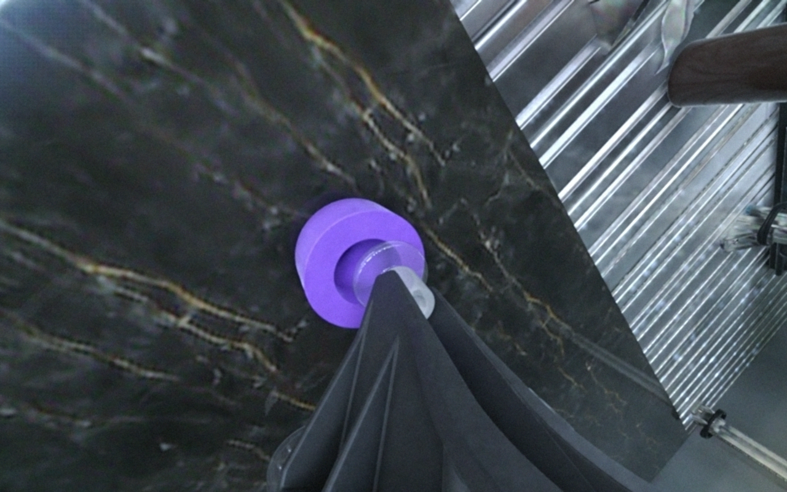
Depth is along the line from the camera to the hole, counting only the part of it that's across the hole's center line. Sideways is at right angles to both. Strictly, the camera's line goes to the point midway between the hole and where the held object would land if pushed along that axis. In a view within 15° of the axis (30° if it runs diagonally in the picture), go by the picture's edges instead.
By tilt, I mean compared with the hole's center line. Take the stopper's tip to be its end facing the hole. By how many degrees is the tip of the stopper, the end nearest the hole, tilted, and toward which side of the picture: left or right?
3.1° to the right
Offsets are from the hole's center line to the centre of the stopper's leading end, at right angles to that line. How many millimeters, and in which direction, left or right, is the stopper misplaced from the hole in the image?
6.5 mm, right
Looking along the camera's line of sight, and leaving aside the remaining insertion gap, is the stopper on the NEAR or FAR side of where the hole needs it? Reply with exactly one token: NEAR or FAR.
NEAR
